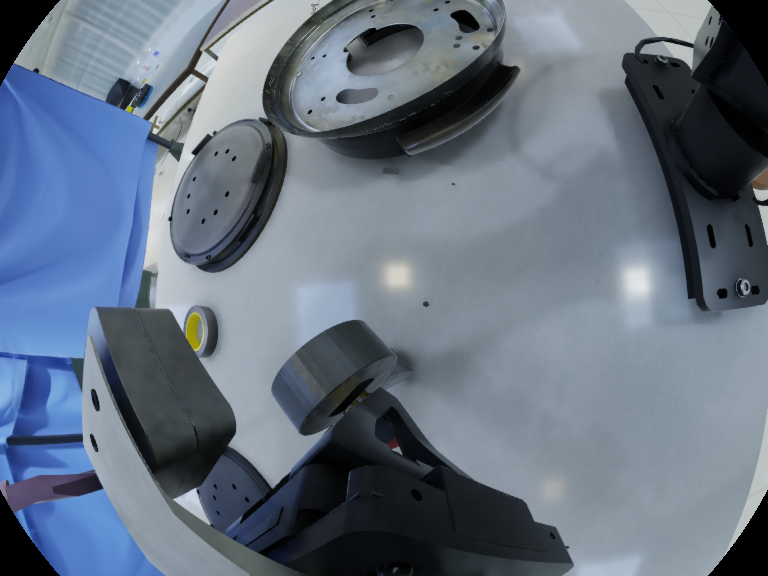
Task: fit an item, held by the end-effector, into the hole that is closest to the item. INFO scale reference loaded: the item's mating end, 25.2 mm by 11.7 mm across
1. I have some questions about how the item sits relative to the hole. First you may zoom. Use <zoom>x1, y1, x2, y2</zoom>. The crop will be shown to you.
<zoom>290, 350, 400, 460</zoom>
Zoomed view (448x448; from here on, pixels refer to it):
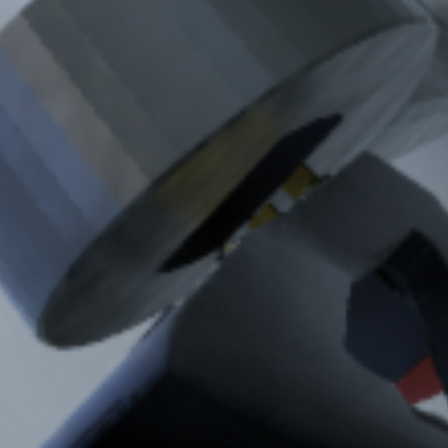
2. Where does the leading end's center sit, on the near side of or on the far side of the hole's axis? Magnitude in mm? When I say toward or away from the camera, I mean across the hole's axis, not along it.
Can't tell exactly from this view: somewhere between 1 mm to the far side and 11 mm to the far side. A closer look or another angle would help.
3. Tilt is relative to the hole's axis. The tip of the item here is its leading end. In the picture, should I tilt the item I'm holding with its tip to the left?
No
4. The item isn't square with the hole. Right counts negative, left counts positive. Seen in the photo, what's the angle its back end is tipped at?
-3.5°
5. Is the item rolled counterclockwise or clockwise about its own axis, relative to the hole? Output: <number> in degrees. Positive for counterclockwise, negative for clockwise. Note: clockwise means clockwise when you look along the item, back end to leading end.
8.2
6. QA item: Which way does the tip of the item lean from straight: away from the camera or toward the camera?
The tip leans 5.1° toward the camera.
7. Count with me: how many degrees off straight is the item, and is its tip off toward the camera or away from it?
5.1 degrees, toward the camera.
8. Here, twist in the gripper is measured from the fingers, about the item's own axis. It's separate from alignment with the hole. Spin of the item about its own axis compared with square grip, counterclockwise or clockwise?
counterclockwise
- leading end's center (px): (258,213)
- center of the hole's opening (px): (249,196)
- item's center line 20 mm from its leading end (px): (371,326)
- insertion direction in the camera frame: [-0.66, -0.63, 0.40]
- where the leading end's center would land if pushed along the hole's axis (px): (251,205)
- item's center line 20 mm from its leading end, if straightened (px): (363,332)
